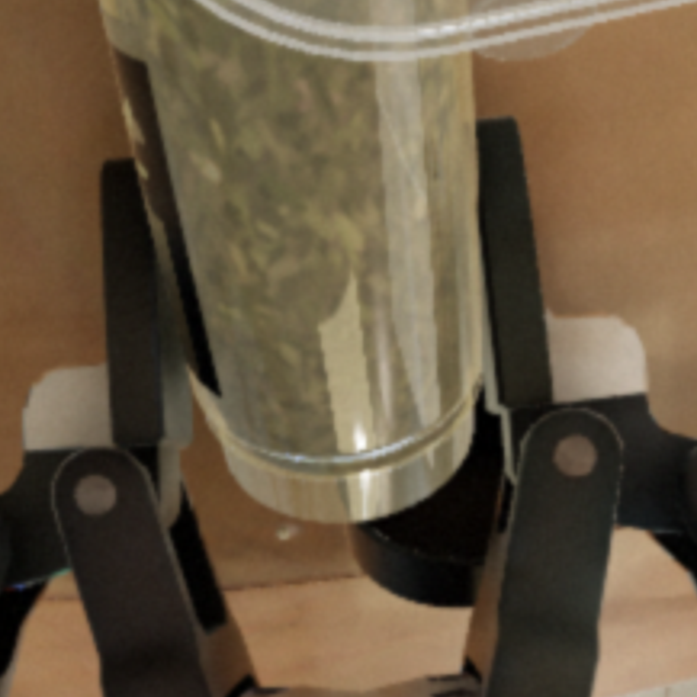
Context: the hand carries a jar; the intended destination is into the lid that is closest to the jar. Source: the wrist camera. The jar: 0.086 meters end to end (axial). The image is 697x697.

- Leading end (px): (347, 427)
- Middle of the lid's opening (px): (471, 462)
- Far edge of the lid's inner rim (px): (459, 383)
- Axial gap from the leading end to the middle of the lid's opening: 16 mm
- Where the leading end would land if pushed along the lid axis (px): (357, 499)
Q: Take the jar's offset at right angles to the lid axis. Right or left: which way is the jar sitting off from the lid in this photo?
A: left
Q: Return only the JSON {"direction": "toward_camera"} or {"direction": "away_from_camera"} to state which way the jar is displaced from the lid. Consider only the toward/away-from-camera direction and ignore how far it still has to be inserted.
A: {"direction": "toward_camera"}
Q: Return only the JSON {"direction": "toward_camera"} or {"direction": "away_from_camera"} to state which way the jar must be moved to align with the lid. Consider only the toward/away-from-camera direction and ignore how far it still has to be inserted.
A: {"direction": "away_from_camera"}
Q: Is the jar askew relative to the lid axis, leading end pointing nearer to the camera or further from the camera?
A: Further
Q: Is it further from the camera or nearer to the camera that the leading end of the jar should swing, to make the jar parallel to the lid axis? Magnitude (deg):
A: Nearer, 4°
